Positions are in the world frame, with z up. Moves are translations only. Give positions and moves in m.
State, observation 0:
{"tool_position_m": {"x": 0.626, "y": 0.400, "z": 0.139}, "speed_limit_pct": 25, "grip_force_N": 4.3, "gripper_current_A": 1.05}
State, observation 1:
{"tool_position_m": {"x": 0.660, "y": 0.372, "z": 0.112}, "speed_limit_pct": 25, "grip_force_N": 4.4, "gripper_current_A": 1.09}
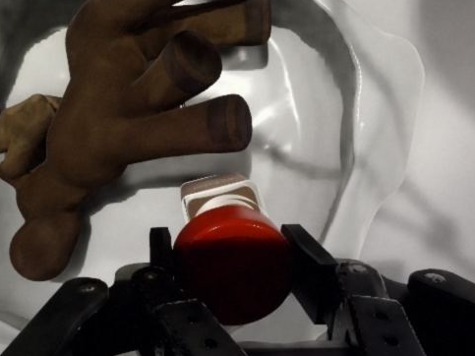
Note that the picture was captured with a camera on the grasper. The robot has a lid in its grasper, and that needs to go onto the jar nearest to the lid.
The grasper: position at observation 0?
{"x": 0.626, "y": 0.400, "z": 0.139}

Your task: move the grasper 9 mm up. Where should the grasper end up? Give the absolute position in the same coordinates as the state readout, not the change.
{"x": 0.660, "y": 0.372, "z": 0.121}
